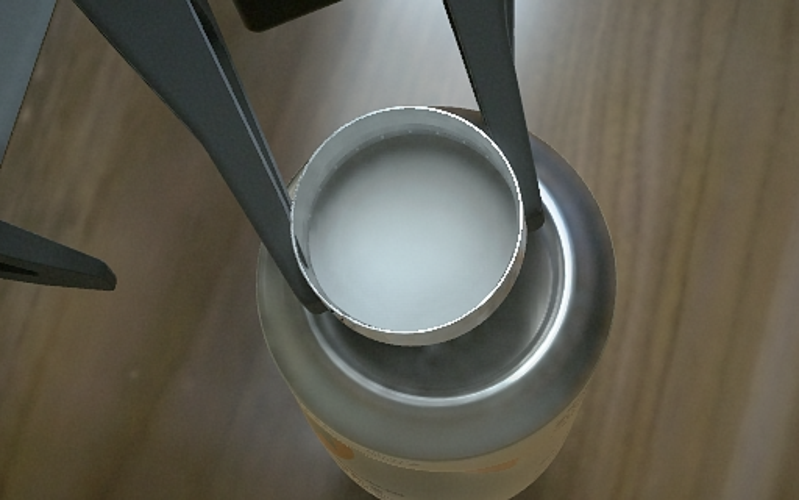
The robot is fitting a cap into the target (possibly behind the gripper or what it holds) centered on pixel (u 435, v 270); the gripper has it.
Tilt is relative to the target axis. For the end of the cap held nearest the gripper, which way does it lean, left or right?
left
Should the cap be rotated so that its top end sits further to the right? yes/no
yes
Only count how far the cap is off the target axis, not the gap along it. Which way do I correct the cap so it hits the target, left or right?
right
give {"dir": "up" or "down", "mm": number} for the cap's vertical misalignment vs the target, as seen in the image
{"dir": "up", "mm": 2.6}
